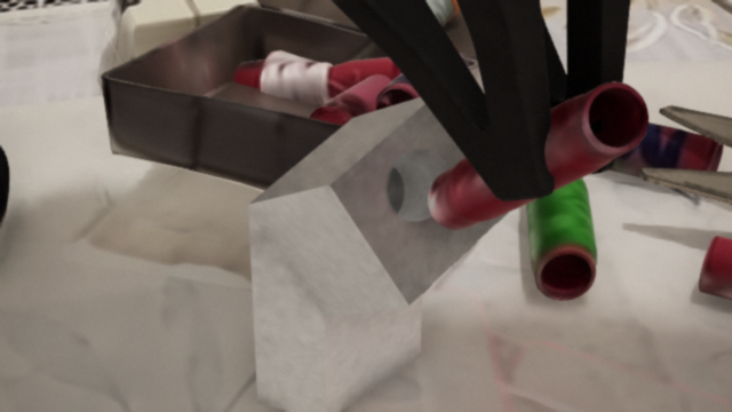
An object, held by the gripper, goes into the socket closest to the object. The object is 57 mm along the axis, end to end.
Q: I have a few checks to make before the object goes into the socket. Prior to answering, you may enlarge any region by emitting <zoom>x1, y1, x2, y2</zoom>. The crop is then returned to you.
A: <zoom>300, 40, 670, 410</zoom>
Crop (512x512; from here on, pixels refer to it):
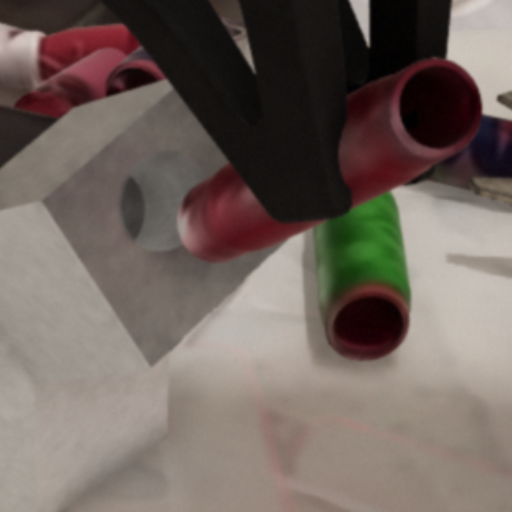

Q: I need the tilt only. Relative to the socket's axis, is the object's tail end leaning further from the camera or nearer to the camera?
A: nearer

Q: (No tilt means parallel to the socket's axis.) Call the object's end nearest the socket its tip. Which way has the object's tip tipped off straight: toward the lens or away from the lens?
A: Away from the lens, by 5°.

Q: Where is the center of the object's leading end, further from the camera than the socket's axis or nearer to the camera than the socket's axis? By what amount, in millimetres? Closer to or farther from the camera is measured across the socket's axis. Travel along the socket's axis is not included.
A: further, 5.0 mm

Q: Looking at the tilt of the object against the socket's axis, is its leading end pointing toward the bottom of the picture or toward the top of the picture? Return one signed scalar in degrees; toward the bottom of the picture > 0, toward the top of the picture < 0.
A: +9

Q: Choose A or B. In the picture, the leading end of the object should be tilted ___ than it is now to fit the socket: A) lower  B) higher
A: B
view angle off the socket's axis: 36°
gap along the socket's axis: 5.4 mm
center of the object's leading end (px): [217, 220]
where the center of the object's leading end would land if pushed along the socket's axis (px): [196, 224]
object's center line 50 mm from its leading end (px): [405, 123]

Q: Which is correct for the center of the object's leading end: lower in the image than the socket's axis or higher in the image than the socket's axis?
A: lower

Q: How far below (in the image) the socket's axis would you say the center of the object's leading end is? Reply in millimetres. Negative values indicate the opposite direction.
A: +4.5
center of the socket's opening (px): [164, 200]
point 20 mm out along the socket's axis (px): [244, 183]
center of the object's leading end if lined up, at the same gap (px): [185, 196]
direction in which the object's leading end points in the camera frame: [-0.43, 0.25, 0.87]
